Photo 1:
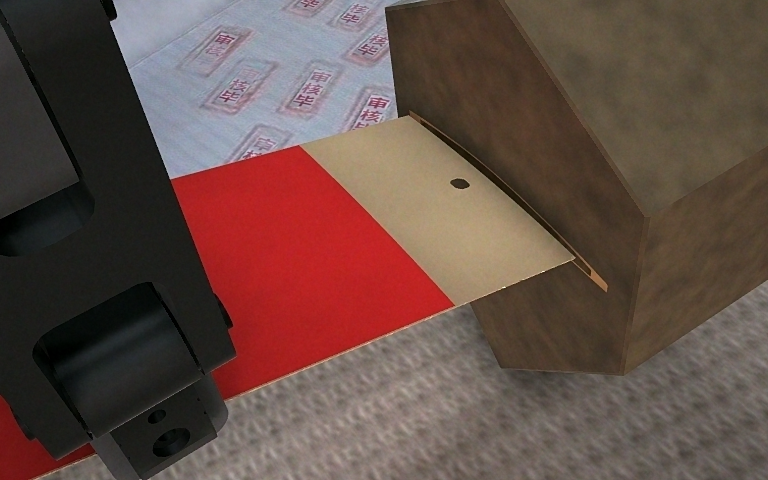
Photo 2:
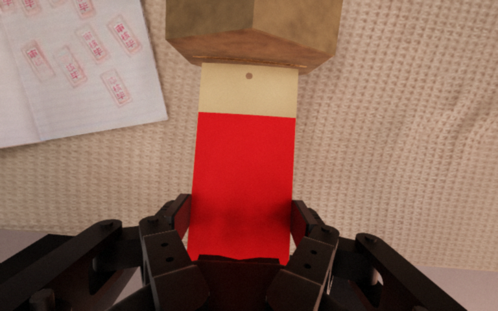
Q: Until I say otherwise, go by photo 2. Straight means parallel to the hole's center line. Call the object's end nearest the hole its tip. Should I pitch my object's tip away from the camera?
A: No.

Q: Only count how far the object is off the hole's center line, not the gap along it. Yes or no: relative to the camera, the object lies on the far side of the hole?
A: No

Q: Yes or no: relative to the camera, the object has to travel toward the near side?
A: No

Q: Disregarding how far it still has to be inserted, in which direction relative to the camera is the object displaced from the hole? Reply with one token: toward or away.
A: toward
